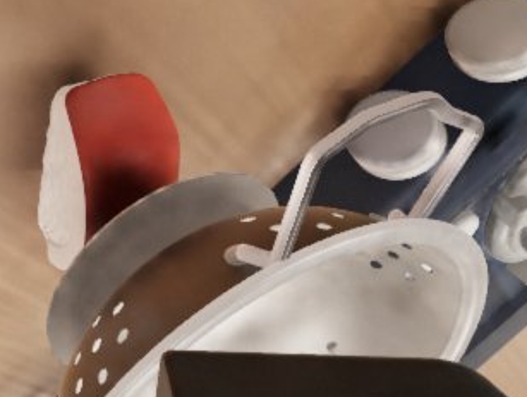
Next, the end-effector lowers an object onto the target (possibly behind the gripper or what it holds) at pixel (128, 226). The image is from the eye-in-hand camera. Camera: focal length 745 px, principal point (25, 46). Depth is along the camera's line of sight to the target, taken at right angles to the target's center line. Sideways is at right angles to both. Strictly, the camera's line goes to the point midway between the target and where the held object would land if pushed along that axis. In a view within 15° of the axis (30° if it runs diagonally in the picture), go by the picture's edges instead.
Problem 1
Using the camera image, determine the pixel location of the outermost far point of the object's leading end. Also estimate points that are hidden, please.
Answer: (206, 330)
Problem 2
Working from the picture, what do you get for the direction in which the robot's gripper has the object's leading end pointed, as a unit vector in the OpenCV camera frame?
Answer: [-0.39, -0.50, 0.77]
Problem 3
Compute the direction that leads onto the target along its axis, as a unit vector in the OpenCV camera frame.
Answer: [-0.40, -0.50, 0.77]
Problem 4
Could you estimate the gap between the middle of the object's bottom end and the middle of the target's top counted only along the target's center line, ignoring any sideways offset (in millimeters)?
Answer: 19.8 mm
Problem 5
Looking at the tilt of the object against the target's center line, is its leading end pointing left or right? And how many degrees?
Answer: 0°
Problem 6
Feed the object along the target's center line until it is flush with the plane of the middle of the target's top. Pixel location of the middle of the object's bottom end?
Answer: (123, 217)
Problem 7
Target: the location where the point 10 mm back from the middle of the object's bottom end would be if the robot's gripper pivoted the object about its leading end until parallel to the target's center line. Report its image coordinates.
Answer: (192, 311)
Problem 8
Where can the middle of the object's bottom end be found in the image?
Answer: (167, 277)
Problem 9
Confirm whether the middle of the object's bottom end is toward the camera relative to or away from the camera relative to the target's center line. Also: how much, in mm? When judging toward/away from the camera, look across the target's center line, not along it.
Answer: toward, 4.2 mm
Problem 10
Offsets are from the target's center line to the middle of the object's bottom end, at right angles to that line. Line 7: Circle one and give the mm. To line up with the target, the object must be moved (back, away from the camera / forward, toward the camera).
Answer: Back, away from the camera, 4.2 mm
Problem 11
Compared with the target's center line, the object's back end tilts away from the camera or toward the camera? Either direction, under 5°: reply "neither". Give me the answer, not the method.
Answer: neither
